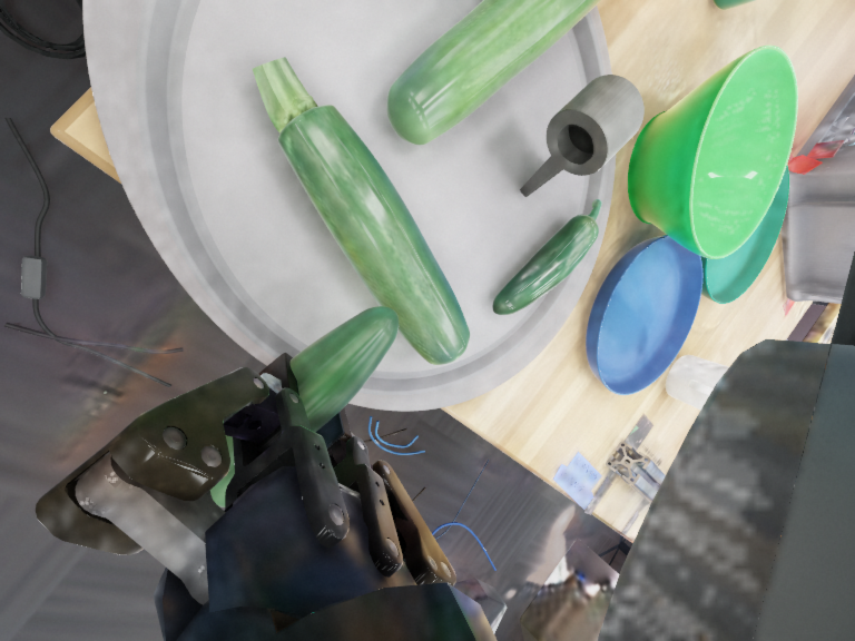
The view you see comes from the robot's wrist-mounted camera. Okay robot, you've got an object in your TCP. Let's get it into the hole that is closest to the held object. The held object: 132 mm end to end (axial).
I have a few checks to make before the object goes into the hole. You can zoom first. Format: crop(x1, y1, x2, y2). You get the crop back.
crop(250, 60, 760, 570)
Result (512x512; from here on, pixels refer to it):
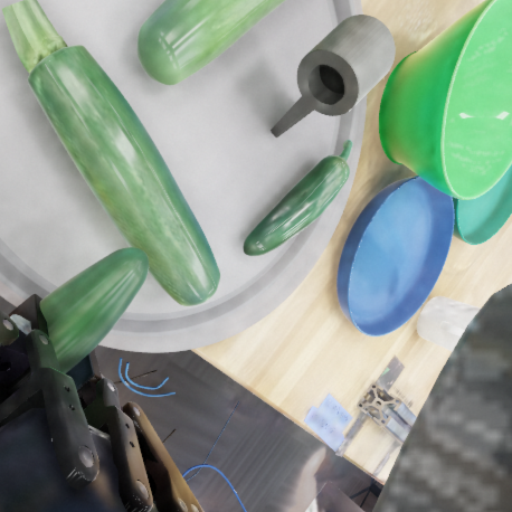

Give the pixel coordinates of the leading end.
[145, 251]

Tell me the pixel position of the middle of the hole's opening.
[325, 85]

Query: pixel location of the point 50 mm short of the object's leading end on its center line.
[76, 317]

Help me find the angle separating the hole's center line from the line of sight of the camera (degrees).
47°

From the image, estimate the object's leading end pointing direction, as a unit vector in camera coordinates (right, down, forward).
[0.72, -0.69, 0.06]

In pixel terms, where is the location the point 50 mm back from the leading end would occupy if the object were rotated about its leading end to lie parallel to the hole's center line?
[75, 319]

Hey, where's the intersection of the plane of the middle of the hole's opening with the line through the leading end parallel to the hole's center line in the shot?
[312, 90]

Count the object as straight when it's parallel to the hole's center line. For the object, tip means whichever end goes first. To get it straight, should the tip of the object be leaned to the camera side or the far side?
Lean it 5° to the far side.

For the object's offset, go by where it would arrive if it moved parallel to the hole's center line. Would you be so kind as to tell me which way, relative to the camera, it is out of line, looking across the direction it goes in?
Away from the camera

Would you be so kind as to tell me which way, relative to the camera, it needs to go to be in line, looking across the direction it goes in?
Toward the camera

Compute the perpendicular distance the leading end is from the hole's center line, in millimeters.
10 mm
